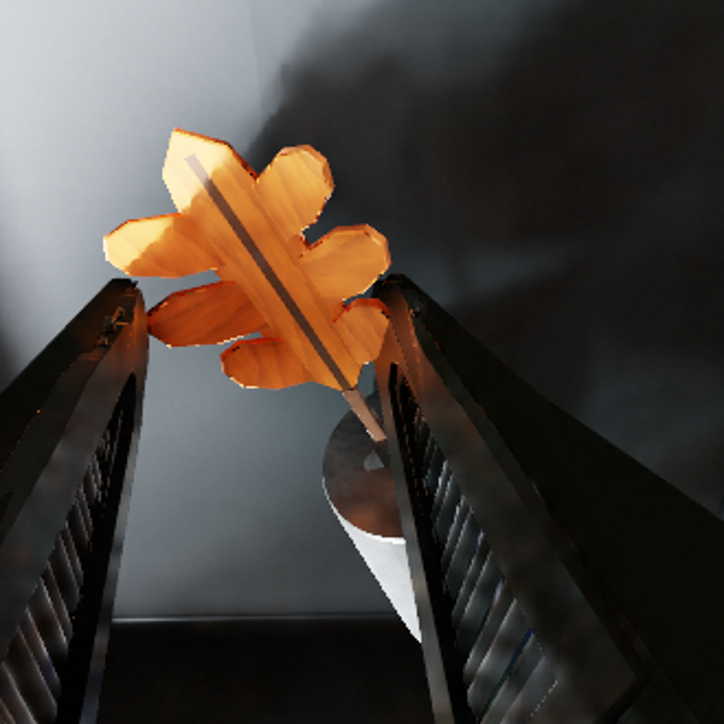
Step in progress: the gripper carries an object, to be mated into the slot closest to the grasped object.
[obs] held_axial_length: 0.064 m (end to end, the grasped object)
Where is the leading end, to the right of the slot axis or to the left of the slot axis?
left
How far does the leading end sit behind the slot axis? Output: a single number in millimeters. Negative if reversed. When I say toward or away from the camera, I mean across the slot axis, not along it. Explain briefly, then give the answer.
Leading end at [381, 435], slot at [406, 451]
Gap along the axis ≈ 0.8 mm
Pushed straight in, it lands at [383, 439]
Its miss has a component of 21.4 px away from the viewer
Scale that way ≈ 5.02 px/mm
Offset = 21.4 / 5.02 = 4.3 mm
Final answer: 4.3
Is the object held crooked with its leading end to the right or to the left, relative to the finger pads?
right
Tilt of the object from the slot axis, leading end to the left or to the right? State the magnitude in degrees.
right, 4 degrees
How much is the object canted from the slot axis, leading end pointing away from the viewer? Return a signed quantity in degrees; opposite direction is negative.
2
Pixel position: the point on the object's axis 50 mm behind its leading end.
[231, 214]
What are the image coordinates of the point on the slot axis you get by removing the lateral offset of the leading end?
[404, 448]
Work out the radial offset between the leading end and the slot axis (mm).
4.9 mm
